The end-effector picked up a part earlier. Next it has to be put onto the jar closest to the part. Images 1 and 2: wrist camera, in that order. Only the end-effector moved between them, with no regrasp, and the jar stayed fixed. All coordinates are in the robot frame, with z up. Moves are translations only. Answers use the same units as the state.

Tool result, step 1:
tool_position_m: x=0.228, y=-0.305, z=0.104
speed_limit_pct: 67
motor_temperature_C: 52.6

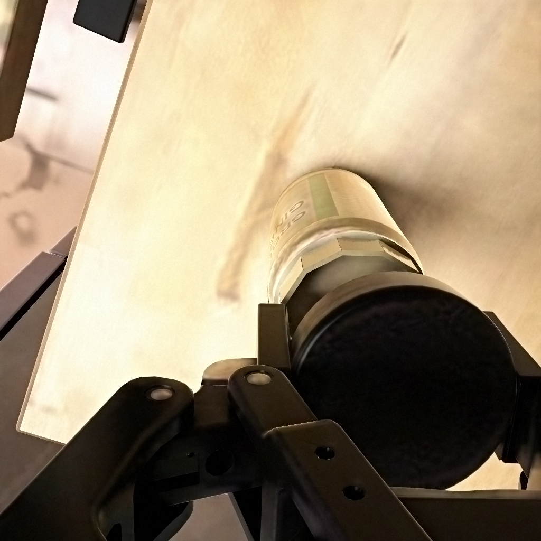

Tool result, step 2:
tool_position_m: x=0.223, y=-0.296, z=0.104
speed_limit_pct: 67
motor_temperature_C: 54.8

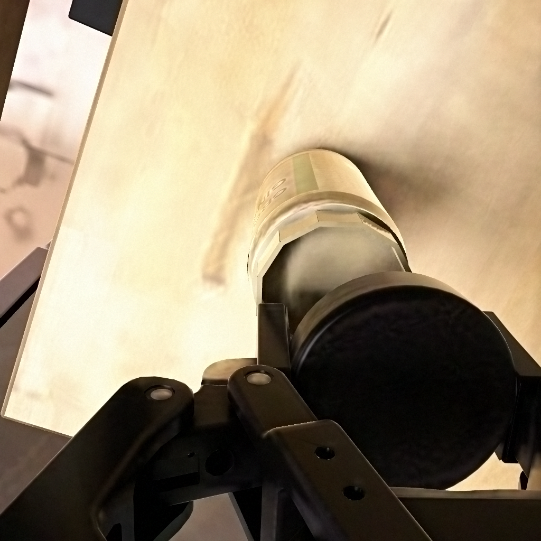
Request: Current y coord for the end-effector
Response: -0.296
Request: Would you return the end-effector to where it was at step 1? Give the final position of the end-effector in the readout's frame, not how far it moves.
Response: x=0.228, y=-0.305, z=0.104
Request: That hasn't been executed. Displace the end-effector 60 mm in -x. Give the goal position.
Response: x=0.163, y=-0.296, z=0.104
